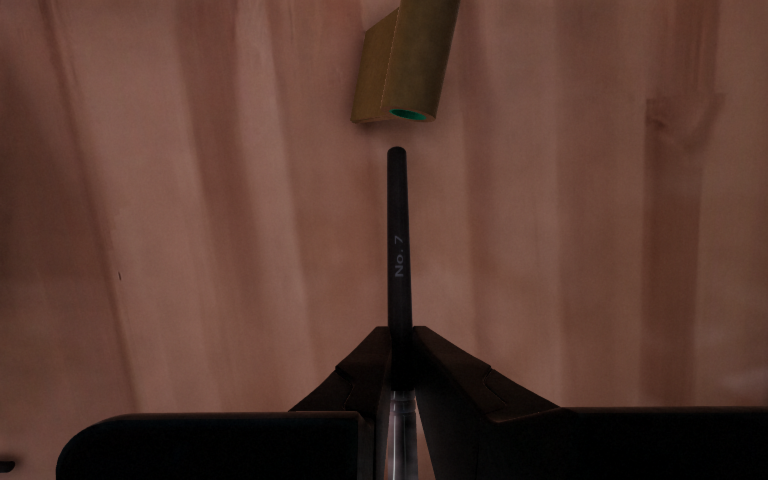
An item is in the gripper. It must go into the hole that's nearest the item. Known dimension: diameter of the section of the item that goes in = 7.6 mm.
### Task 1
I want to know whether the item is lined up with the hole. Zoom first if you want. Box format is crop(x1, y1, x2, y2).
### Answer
crop(310, 60, 470, 220)
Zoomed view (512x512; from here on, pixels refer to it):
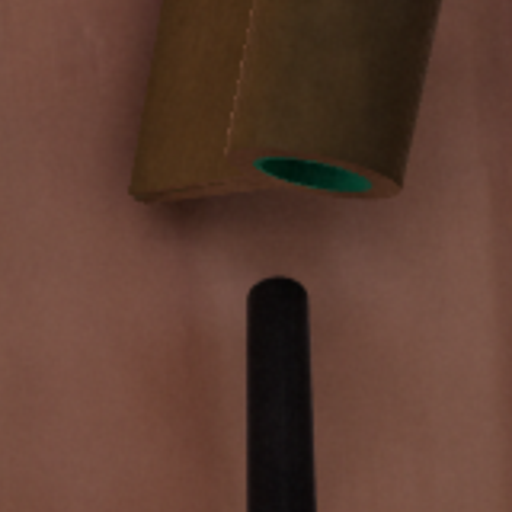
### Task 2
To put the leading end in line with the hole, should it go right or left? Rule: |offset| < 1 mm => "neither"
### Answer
Right
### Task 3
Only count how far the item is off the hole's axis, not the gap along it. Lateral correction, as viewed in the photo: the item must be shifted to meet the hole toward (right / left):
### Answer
Right
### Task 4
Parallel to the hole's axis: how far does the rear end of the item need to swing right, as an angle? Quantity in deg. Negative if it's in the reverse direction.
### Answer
-11
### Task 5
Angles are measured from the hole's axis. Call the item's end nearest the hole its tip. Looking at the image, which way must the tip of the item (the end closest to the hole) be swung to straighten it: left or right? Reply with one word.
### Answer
right
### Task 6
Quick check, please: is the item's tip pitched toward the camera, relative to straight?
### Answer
No
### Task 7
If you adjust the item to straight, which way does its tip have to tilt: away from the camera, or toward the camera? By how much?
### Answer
Toward the camera, 26 degrees
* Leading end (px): (277, 283)
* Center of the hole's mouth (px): (312, 175)
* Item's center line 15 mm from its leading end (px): (279, 402)
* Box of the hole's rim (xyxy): [260, 159, 365, 190]
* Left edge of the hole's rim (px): (260, 164)
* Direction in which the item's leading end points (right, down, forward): [-0.01, -0.95, 0.30]
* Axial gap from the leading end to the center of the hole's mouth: 12 mm
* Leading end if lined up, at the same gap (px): (290, 286)
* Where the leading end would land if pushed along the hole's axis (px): (299, 172)
